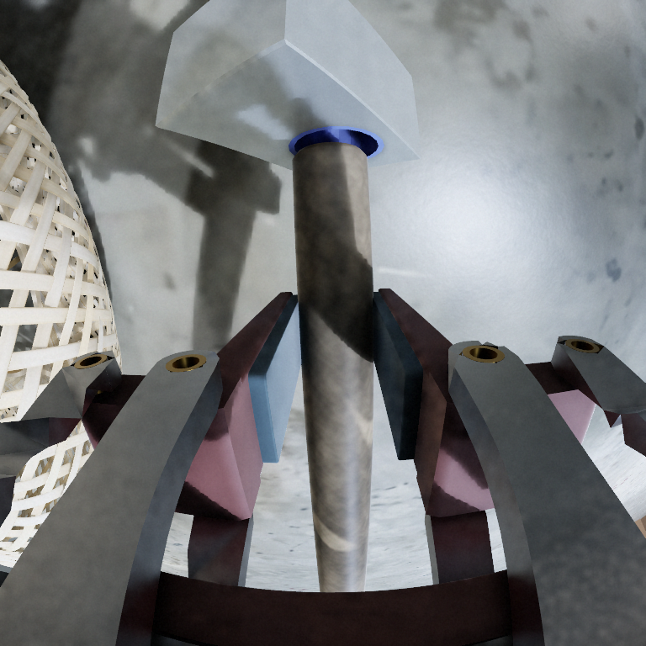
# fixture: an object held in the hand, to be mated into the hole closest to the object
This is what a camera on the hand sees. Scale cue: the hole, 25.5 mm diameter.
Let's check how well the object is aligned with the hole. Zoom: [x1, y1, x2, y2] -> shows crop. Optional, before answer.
[160, 60, 530, 430]
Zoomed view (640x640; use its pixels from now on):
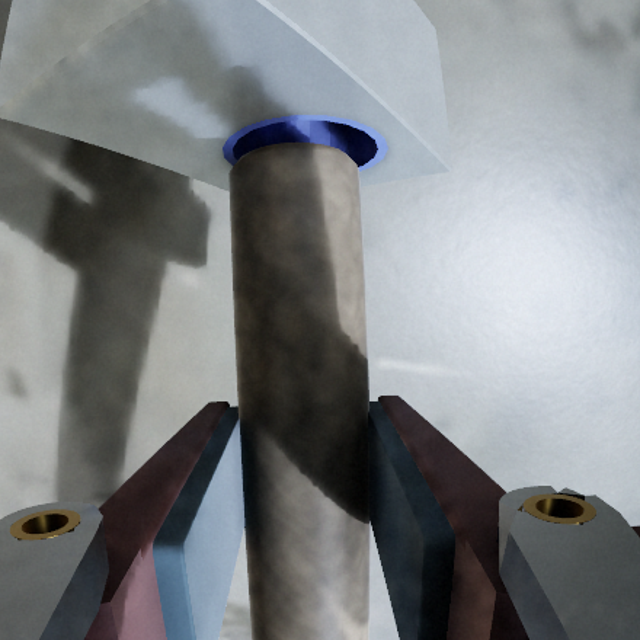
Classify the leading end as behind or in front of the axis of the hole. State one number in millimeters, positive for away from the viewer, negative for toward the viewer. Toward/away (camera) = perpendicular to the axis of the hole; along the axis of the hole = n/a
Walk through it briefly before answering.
Leading end at (293, 164), hole at (305, 151)
Gap along the axis ≈ 0.6 mm
Pushed straight in, it lands at (293, 161)
Its miss has a component of 9.8 px away from the viewer
Scale that way ≈ 2.12 px/mm
Offset = 9.8 / 2.12 = 4.6 mm
Answer: 4.6
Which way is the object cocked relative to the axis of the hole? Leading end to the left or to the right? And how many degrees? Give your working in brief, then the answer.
Leading end at (293, 164)
50 mm back along its center line: (304, 432)
If it were straight, that would be at (299, 432)
The difference has a component of 5.3 px to the right
At about 5.6 px/mm, that's 5.3 / 5.6 = 0.9 mm
Its rear end leans asin(0.9 / 50) = 1° that way, so its leading end points to the left
Answer: 1° left
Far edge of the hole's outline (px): (305, 177)
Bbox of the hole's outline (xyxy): [233, 120, 377, 176]
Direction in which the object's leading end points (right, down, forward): [-0.04, -0.99, -0.13]
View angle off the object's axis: 68°
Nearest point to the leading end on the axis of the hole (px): (305, 154)
